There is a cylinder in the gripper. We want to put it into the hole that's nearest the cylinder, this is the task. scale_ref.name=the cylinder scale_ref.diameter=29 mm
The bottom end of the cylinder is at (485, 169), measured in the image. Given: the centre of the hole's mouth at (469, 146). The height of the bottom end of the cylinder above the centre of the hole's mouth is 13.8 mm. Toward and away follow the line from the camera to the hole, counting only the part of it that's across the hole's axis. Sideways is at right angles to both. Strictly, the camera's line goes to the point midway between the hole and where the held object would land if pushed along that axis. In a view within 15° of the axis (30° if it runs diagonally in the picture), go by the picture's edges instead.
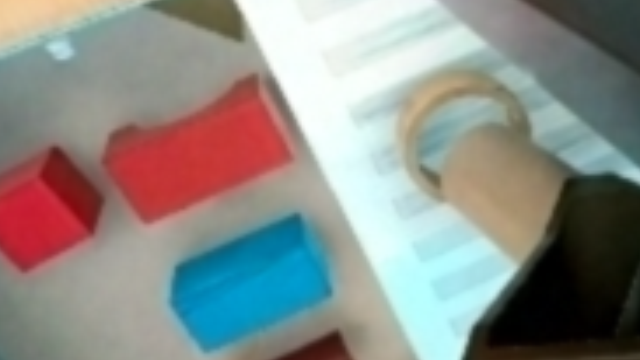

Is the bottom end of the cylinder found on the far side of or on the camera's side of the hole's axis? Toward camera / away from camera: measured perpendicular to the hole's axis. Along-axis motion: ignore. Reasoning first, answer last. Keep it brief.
Leading end at (485, 169), hole at (469, 146)
Gap along the axis ≈ 13.8 mm
Pushed straight in, it lands at (473, 150)
Its miss has a component of 5.5 px away from the camera
Scale that way ≈ 2.9 px/mm
Offset = 5.5 / 2.9 = 1.9 mm
=> far side
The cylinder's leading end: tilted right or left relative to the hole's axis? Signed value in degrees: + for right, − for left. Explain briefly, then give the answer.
Leading end at (485, 169)
30 mm back along its center line: (537, 209)
If it were straight, that would be at (515, 217)
The difference has a component of 23.5 px right
At about 3.82 px/mm, that's 23.5 / 3.82 = 6.2 mm
Its back end leans asin(6.2 / 30) = 12° that way, so its leading end points left
=> -12
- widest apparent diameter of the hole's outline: 107 px
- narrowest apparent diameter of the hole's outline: 95 px
